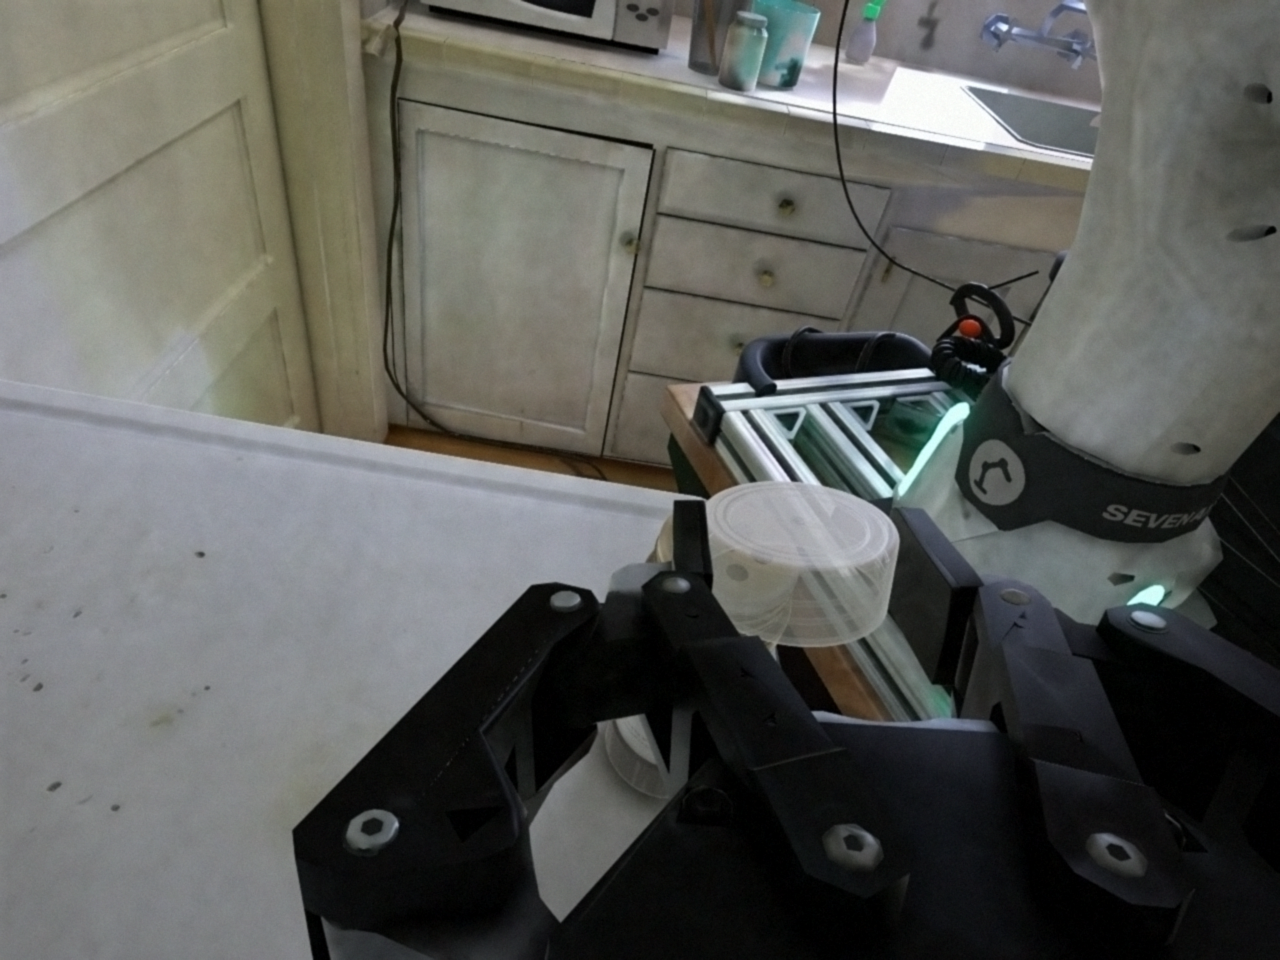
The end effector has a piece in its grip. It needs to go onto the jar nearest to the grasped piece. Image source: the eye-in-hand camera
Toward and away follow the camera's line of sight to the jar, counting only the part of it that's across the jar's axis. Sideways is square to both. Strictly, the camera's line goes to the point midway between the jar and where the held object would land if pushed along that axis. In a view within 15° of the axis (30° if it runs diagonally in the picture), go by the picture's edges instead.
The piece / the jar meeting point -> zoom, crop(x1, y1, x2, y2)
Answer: crop(510, 400, 1030, 920)
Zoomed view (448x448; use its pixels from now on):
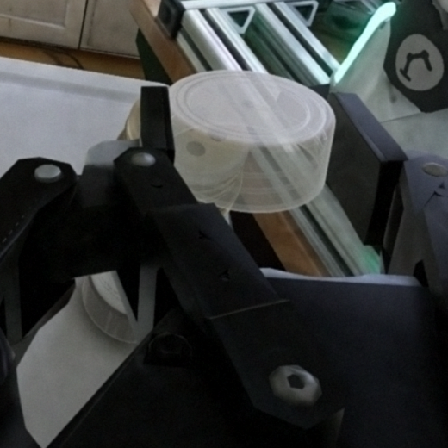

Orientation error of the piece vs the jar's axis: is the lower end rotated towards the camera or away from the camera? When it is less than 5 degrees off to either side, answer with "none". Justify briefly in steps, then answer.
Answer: If it were straight, the piece would be seen about 45° from end-on
It's seen about 58° from end-on
Its upper end leans 58 - 45 = 13° away from the camera, so its lower end points towards the camera
Answer: towards

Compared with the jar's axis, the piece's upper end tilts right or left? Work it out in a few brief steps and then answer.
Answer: Lower end at [240, 162]
10 mm back along its center line: [244, 130]
If it were straight, that would be at [251, 137]
The difference has a component of 8.7 px left
At about 3.94 px/mm, that's 8.7 / 3.94 = 2.2 mm
Its upper end leans asin(2.2 / 10) = 13° that way, so its lower end points right
Answer: left

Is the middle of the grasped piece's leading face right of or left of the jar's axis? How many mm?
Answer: right, 17.1 mm

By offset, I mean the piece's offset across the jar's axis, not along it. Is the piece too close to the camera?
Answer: Yes.

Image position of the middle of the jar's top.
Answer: [190, 126]

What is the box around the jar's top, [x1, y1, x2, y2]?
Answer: [129, 84, 250, 175]

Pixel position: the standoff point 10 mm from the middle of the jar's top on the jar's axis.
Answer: [197, 104]

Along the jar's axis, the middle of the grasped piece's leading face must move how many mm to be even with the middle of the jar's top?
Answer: 16.3 mm

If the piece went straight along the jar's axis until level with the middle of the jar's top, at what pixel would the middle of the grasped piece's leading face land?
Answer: [224, 199]
